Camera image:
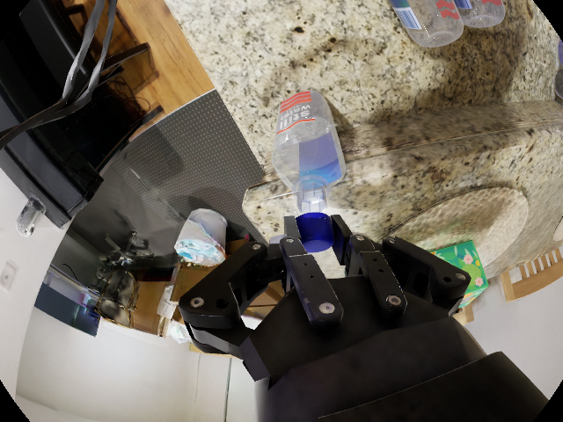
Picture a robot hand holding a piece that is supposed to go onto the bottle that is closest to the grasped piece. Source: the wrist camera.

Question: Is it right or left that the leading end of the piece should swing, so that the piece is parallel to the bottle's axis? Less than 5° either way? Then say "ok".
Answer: ok

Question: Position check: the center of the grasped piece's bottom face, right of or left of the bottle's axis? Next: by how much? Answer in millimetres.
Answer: 0.6 mm left

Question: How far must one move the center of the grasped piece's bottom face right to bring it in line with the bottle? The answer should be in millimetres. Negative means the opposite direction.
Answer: 0.6

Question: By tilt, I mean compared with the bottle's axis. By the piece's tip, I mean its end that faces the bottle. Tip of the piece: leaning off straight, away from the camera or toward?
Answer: Toward

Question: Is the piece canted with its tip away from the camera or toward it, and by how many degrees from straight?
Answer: Tip toward the camera, 9°

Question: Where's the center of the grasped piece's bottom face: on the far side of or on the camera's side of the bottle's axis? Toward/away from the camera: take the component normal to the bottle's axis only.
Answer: Far side

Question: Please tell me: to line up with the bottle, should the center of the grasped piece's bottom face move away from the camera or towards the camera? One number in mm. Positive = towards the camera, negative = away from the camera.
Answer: 2.9
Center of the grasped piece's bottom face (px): (312, 221)
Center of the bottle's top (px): (312, 206)
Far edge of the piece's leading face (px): (312, 230)
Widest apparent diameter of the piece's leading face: 39 px
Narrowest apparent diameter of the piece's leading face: 18 px
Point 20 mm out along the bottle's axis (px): (313, 227)
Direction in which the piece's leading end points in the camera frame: [-0.03, -0.85, 0.52]
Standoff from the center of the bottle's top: 12.7 mm
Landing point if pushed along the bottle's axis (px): (311, 209)
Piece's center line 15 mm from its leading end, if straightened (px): (312, 238)
